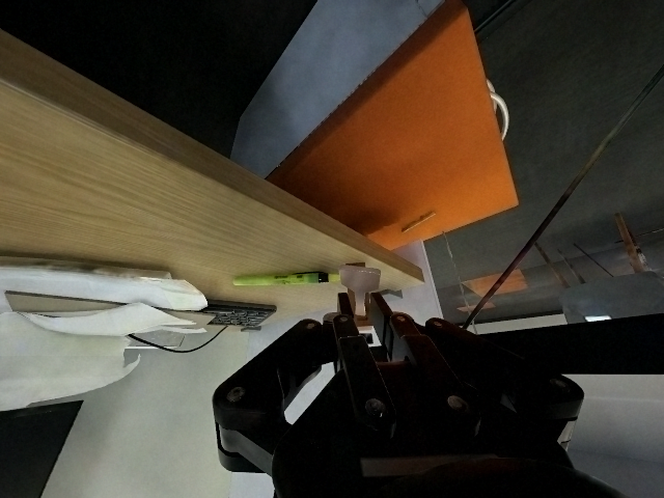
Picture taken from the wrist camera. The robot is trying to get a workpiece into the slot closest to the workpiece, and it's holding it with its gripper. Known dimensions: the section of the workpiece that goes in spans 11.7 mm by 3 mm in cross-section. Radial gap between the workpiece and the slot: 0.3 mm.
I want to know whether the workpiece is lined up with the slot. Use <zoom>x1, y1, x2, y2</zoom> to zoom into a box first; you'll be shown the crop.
<zoom>300, 250, 410, 360</zoom>
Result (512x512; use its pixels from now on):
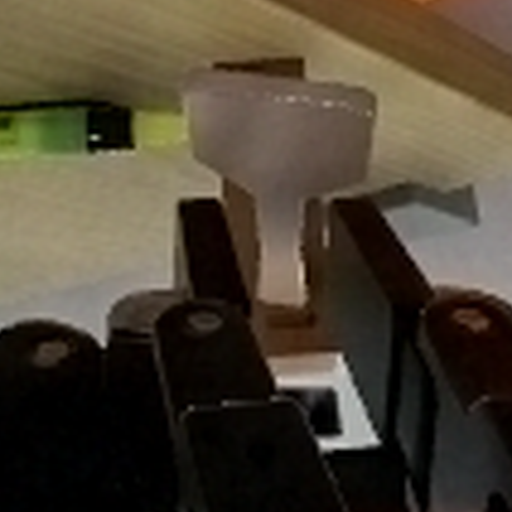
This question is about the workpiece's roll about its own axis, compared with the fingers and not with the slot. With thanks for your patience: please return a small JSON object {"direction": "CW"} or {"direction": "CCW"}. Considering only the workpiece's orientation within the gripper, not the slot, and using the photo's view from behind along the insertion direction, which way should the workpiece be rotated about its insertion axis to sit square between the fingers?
{"direction": "CCW"}
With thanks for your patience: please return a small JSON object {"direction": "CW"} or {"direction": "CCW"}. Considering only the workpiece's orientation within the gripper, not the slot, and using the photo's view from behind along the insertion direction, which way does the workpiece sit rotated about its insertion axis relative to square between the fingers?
{"direction": "CW"}
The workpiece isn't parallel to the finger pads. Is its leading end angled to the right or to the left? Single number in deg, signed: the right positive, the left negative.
10
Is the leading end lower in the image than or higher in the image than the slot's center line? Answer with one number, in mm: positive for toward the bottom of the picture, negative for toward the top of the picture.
-4.0
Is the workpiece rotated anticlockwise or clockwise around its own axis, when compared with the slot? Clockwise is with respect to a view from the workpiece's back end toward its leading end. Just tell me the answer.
Clockwise
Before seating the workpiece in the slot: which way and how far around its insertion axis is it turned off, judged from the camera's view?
clockwise 12°
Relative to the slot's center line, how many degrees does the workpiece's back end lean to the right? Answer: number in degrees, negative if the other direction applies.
0
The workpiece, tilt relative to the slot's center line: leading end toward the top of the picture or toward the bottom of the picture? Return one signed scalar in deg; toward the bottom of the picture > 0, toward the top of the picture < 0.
-1
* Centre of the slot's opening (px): [290, 320]
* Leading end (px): [281, 298]
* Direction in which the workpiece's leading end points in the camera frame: [0.12, 0.43, 0.89]
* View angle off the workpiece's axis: 9°
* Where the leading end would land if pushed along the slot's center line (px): [281, 304]
